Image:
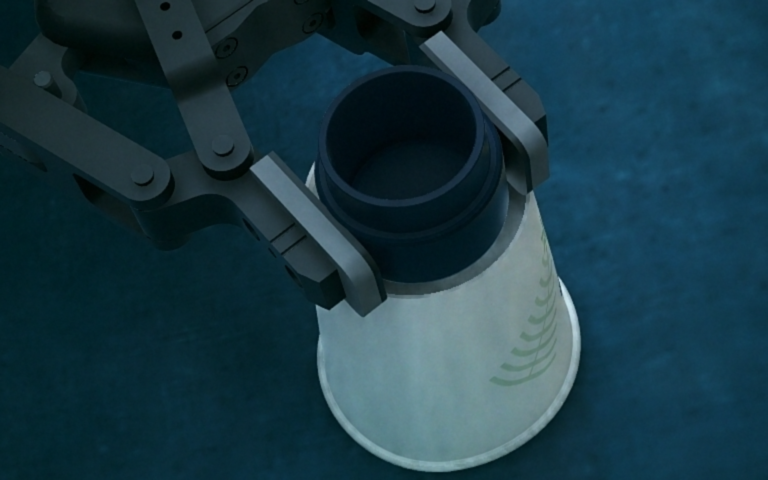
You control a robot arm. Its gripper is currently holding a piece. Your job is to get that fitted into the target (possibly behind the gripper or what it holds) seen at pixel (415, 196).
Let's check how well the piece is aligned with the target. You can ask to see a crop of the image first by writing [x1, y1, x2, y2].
[190, 0, 660, 470]
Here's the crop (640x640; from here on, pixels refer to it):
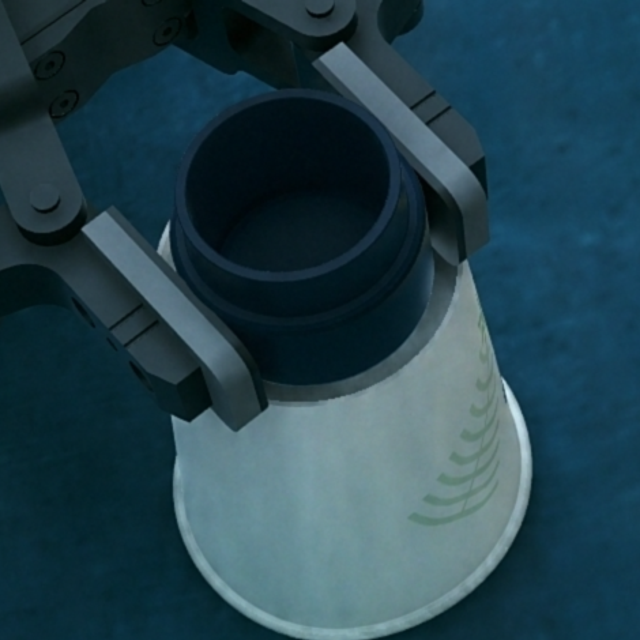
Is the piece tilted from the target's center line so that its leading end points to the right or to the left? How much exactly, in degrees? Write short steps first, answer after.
Leading end at [311, 281]
30 mm back along its center line: [288, 186]
If it were straight, that would be at [290, 187]
The difference has a component of 2.6 px to the left
At about 6.38 px/mm, that's 2.6 / 6.38 = 0.4 mm
Its tail end leans asin(0.4 / 30) = 1° that way, so its leading end points to the right
Answer: 1 degree right
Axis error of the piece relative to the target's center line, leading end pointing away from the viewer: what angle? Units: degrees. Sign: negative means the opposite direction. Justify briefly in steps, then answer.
If it were straight, the piece would be seen about 30° from end-on
It's seen about 31° from end-on
Its tail end leans 31 - 30 = 1° away from the viewer, so its leading end points toward the viewer
Answer: -1
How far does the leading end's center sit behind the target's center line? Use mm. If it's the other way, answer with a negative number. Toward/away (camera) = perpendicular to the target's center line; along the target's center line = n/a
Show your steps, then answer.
Leading end at [311, 281], target at [306, 267]
Gap along the axis ≈ 5.1 mm
Pushed straight in, it lands at [314, 296]
Its miss has a component of 29.7 px toward the viewer
Scale that way ≈ 5.06 px/mm
Offset = 29.7 / 5.06 = 5.9 mm
Answer: -5.9
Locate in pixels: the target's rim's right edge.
[455, 235]
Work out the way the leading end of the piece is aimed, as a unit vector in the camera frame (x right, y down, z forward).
[0.14, 0.48, 0.86]
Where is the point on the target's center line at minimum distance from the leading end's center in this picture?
[303, 252]
